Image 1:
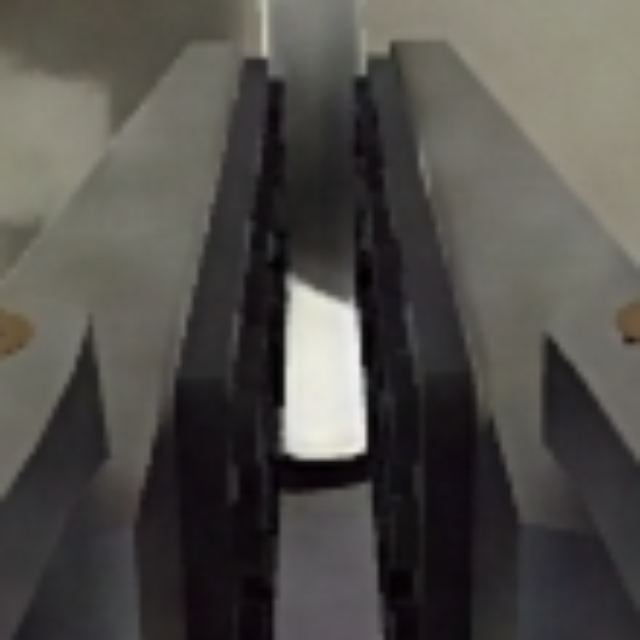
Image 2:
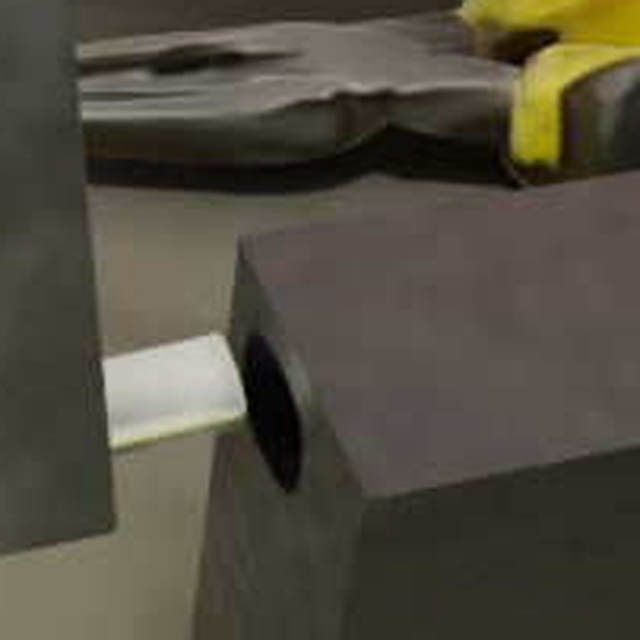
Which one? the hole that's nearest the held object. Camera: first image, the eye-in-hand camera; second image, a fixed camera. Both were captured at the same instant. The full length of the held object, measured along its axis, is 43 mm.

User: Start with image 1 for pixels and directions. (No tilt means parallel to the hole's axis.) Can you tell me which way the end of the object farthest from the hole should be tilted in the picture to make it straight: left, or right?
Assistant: Left

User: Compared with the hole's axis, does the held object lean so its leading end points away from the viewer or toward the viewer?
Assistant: toward

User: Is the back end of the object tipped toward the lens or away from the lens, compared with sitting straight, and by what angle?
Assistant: Away from the lens, 8.7°

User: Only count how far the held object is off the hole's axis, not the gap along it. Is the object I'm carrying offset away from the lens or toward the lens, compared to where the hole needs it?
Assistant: It's offset toward the lens.

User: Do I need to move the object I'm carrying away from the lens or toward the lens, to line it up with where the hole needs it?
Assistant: I need to move it away from the lens.
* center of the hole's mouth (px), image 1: [322, 456]
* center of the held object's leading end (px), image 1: [326, 446]
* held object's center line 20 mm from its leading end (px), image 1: [318, 214]
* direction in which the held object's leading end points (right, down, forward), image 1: [0.04, 0.94, 0.34]
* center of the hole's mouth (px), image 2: [271, 411]
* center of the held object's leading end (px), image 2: [234, 378]
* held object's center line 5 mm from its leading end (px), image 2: [173, 393]
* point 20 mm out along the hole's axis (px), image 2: [30, 456]
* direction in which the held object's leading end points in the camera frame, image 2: [0.97, -0.22, 0.07]
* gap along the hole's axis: 3.4 mm
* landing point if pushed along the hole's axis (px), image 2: [274, 371]
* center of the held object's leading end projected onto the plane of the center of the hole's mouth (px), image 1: [329, 480]
